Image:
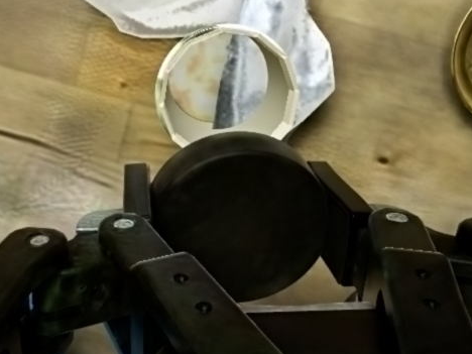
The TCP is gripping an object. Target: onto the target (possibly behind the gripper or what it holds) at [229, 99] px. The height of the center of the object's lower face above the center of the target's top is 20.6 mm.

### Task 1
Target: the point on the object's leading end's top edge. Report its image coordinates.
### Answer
(238, 129)
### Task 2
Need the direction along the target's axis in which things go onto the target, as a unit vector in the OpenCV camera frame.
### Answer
[0.03, -0.21, 0.98]
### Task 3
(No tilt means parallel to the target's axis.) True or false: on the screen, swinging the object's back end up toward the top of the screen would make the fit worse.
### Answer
False
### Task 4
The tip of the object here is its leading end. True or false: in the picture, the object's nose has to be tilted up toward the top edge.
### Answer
False
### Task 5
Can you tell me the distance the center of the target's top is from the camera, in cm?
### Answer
17.4 cm
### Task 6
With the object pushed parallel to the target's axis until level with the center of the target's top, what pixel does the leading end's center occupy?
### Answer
(225, 188)
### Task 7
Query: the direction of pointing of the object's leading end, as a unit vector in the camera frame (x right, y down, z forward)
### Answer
[-0.07, -0.44, 0.90]
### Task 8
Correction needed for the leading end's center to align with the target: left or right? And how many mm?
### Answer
0 mm
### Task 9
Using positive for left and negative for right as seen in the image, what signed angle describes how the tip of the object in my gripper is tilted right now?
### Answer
5°
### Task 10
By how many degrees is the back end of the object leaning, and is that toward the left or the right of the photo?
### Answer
5°, toward the right.
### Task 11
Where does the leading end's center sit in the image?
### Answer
(231, 208)
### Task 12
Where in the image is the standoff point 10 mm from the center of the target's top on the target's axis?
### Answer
(232, 103)
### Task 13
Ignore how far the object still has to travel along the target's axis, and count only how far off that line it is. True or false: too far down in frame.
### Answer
True
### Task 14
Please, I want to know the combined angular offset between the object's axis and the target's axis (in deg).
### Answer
15°
